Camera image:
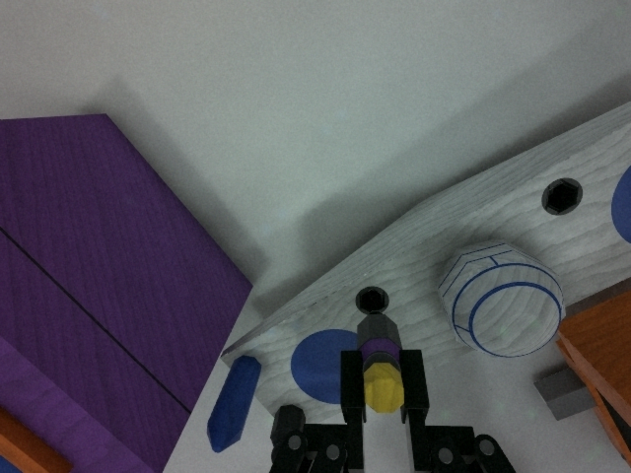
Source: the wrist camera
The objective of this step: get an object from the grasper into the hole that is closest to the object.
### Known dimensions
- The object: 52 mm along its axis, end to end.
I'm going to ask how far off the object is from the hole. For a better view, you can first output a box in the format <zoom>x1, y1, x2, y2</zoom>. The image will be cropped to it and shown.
<zoom>300, 280, 420, 400</zoom>
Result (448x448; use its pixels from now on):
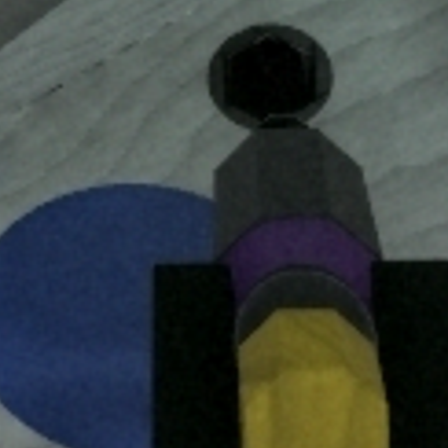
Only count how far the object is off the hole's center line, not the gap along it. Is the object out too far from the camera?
Yes
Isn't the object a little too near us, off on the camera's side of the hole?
No
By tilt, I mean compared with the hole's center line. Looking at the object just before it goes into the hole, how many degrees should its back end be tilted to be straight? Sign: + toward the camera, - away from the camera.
-10°
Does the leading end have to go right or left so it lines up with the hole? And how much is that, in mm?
Left, 0.4 mm
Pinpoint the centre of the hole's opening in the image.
(270, 78)
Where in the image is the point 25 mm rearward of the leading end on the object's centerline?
(294, 251)
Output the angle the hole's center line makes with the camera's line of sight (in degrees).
31°
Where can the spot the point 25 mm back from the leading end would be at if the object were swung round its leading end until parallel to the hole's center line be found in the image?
(305, 295)
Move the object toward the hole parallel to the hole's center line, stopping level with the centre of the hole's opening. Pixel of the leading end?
(276, 95)
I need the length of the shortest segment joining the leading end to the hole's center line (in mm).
2.3 mm
